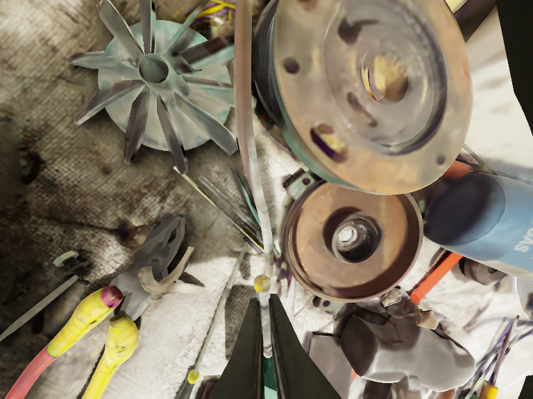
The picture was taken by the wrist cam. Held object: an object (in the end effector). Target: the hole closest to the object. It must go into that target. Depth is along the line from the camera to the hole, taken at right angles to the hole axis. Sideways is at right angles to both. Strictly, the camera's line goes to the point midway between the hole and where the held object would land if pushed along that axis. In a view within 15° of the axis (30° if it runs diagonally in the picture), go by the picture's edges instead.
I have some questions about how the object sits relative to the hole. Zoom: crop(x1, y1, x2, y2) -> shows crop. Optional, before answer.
crop(220, 299, 320, 399)
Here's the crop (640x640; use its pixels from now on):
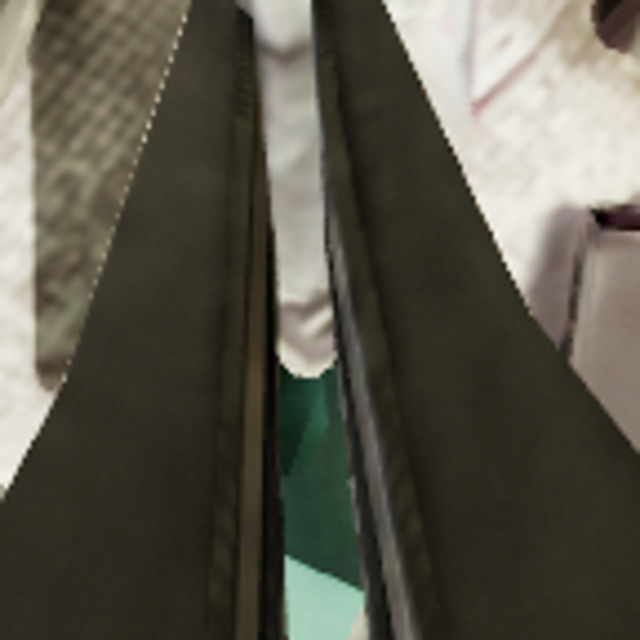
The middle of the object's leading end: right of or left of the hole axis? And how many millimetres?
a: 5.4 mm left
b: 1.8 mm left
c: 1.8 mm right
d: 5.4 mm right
c
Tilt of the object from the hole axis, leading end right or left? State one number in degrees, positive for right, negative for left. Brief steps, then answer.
Leading end at (309,352)
30 mm back along its center line: (289,119)
If it were straight, that would be at (375,162)
The difference has a component of 96.8 px left
At about 13.07 px/mm, that's 96.8 / 13.07 = 7.4 mm
Its rear end leans asin(7.4 / 30) = 14° that way, so its leading end points right
Answer: 14
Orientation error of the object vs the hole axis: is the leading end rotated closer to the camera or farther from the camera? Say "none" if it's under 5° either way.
none
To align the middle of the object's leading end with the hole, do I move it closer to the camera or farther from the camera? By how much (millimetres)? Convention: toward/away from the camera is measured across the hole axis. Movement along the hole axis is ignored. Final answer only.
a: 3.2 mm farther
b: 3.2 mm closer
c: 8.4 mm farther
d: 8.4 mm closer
b
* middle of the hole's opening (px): (270,400)
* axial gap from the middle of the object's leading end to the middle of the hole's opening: 3.7 mm
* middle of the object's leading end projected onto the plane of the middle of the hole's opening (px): (302,372)
